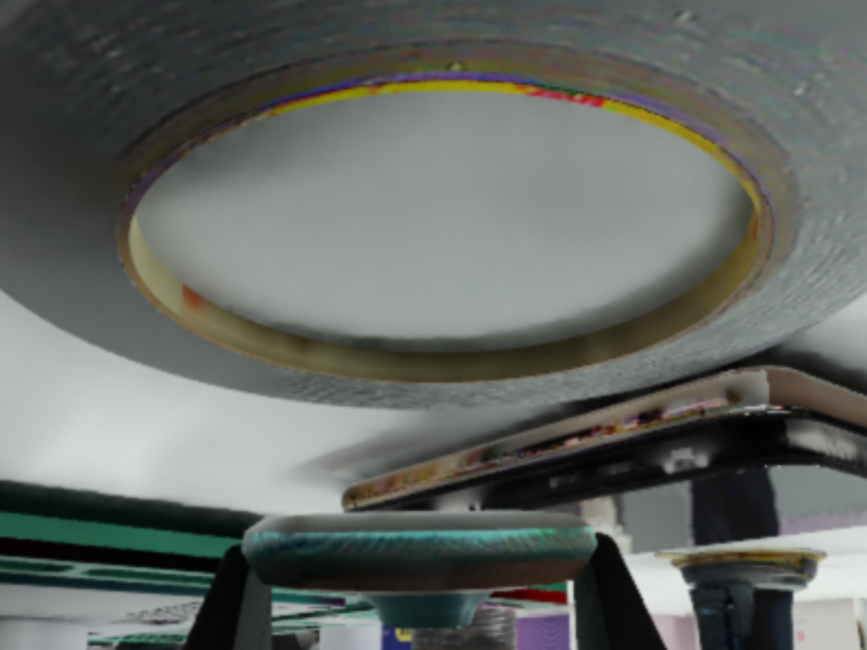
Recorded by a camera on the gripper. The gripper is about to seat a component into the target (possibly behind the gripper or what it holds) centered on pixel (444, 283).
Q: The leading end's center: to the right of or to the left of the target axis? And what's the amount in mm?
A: left, 3.3 mm
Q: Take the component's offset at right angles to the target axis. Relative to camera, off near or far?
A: Far
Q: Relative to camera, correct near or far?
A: Near
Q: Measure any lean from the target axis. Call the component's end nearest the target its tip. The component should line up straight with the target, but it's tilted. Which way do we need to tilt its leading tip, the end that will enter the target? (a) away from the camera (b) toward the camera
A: a
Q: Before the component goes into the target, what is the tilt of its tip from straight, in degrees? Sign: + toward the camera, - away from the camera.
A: +11°
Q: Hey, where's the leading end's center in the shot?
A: (419, 511)
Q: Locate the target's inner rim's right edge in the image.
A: (744, 282)
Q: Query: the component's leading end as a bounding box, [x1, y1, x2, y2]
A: [253, 509, 584, 513]
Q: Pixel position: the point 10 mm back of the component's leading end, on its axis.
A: (420, 592)
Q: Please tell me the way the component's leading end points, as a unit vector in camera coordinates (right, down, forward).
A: [-0.01, -0.99, 0.12]
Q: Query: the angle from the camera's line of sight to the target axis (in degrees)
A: 64°
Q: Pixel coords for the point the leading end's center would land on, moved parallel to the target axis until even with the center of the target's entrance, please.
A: (419, 297)
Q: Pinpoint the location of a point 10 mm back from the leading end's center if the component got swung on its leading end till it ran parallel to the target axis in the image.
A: (419, 592)
